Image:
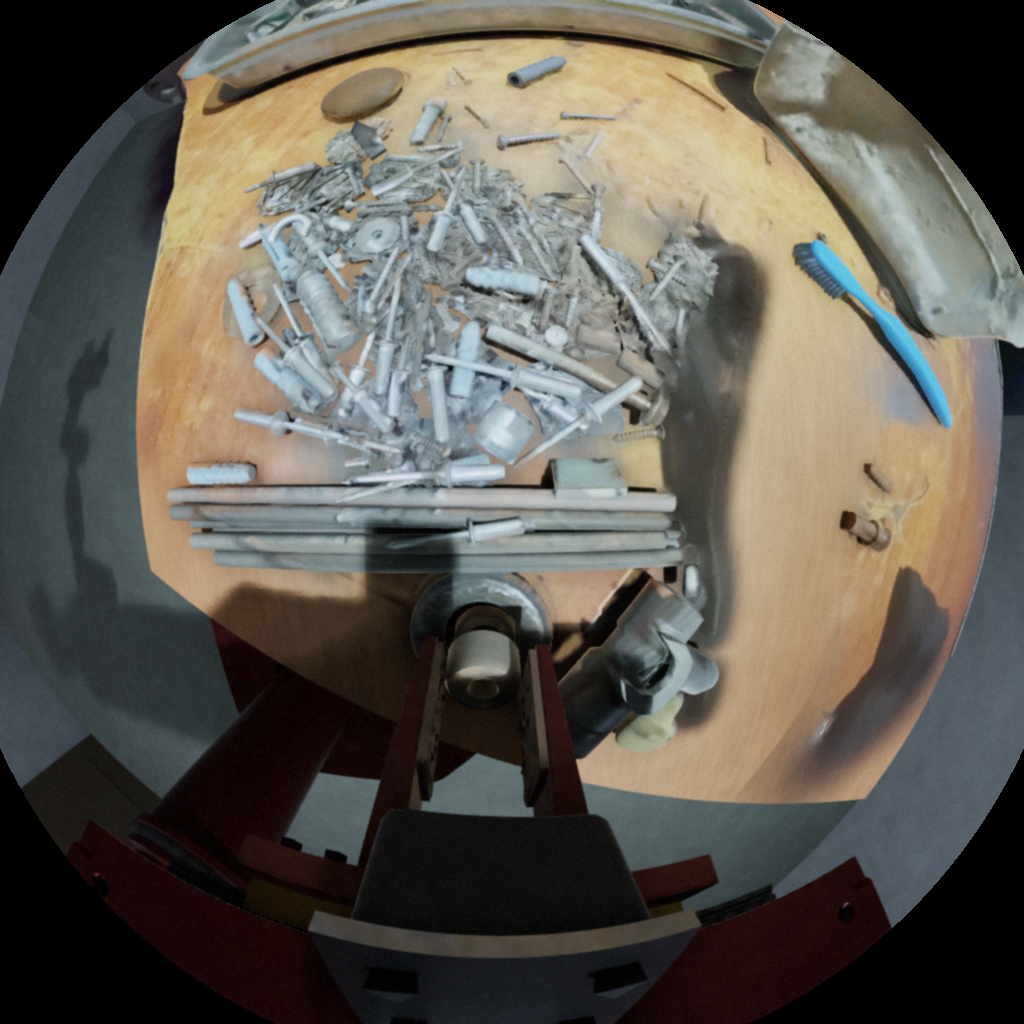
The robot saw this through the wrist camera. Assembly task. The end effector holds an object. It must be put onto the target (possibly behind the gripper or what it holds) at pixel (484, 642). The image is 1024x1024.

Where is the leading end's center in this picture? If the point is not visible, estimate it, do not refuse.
(483, 656)
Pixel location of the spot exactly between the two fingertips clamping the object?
(483, 671)
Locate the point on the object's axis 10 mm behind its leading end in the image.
(483, 679)
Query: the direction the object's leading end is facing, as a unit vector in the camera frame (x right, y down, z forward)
[-0.04, -0.39, 0.92]
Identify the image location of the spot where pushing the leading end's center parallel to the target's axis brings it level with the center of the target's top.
(484, 636)
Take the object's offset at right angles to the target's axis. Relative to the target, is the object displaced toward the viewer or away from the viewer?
Toward the viewer
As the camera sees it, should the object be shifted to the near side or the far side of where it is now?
the far side
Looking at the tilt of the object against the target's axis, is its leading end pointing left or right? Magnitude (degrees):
left, 1°
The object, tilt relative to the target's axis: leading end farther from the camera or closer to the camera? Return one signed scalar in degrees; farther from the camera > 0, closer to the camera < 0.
-17
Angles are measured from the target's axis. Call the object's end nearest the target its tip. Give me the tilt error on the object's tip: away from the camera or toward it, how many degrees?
Toward the camera, 17°
